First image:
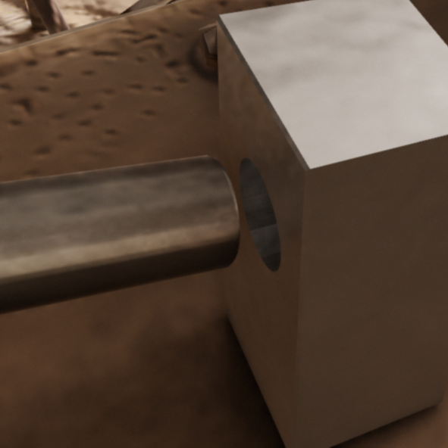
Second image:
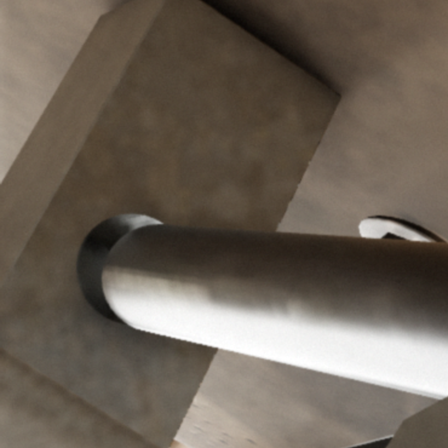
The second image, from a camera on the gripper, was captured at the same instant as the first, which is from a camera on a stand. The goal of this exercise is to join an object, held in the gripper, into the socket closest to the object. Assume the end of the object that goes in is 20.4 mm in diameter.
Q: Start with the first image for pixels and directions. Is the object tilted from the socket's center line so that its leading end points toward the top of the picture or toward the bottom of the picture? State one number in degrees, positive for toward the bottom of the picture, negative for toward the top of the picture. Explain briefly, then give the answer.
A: Leading end at [218, 211]
30 mm back along its center line: [33, 242]
If it were straight, that would be at [33, 259]
The difference has a component of 15.9 px toward the top of the picture
At about 6.28 px/mm, that's 15.9 / 6.28 = 2.5 mm
Its rear end leans asin(2.5 / 30) = 5° that way, so its leading end points toward the bottom of the picture
Answer: 5
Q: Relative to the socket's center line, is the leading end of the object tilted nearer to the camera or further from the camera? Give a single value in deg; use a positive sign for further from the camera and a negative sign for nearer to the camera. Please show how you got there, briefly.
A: If it were straight, the object would be seen about 79° from end-on
It's seen about 71° from end-on
Its rear end leans 79 - 71 = 8° nearer to the camera, so its leading end points further from the camera
Answer: 8
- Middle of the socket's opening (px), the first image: [259, 214]
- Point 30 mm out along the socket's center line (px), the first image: [81, 262]
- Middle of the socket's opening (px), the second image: [134, 269]
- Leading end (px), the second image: [157, 277]
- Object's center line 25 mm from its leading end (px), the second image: [206, 284]
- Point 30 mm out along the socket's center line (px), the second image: [208, 255]
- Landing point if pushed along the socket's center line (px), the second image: [142, 280]
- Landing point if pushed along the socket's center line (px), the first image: [254, 201]
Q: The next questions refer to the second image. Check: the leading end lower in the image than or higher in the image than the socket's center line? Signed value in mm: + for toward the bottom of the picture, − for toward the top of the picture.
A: 2.4
